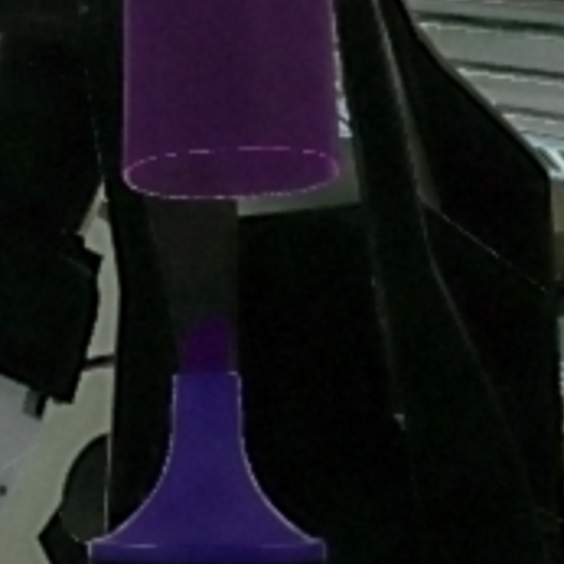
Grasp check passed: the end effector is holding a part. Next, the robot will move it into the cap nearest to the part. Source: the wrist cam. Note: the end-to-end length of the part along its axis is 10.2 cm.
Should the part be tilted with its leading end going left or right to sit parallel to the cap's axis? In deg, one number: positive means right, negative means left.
-1
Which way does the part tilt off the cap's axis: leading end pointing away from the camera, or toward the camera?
toward
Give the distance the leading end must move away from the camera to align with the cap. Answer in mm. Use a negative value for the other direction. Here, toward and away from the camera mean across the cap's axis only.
6.9
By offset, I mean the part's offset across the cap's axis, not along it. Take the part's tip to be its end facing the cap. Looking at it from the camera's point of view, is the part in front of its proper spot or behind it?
front
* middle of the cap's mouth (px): (231, 174)
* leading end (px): (207, 316)
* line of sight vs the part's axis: 85°
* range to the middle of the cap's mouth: 15.7 cm
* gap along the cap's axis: 19.9 mm
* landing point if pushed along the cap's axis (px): (204, 153)
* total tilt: 10°
